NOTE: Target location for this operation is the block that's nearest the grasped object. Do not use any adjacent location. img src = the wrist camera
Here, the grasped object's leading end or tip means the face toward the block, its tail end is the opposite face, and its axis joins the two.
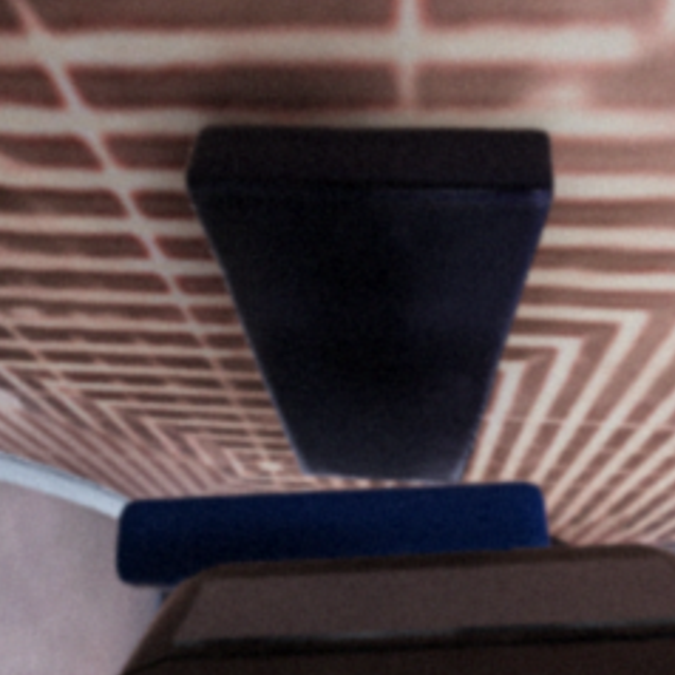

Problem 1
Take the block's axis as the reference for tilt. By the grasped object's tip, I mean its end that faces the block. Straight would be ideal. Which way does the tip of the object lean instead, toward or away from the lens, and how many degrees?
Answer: Toward the lens, 7°
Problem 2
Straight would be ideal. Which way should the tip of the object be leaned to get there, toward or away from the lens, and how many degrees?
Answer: Away from the lens, 7°
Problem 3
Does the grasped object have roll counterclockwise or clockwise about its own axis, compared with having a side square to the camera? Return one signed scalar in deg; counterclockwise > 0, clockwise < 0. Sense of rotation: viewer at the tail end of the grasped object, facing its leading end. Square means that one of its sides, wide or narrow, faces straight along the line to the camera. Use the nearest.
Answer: 3
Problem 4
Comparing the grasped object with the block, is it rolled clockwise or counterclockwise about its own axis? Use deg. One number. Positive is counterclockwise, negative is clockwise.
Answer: 0
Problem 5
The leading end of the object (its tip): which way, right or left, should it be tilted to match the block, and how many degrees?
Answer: Right, 8°
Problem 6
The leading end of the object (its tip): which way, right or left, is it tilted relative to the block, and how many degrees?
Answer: Left, 8°
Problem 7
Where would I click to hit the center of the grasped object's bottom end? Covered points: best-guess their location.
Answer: (357, 549)
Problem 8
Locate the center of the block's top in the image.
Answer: (374, 394)
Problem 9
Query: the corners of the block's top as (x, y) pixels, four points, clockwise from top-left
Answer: (177, 181), (559, 188), (461, 488), (300, 477)
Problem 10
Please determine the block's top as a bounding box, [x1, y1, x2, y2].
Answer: [177, 181, 559, 488]
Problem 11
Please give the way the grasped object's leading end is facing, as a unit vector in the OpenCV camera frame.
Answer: [-0.04, -0.97, 0.25]
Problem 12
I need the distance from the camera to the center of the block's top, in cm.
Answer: 16.5 cm
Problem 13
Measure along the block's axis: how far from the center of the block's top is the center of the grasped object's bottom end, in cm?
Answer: 4.63 cm
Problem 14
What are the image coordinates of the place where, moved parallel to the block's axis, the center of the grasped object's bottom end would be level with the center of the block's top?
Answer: (372, 386)
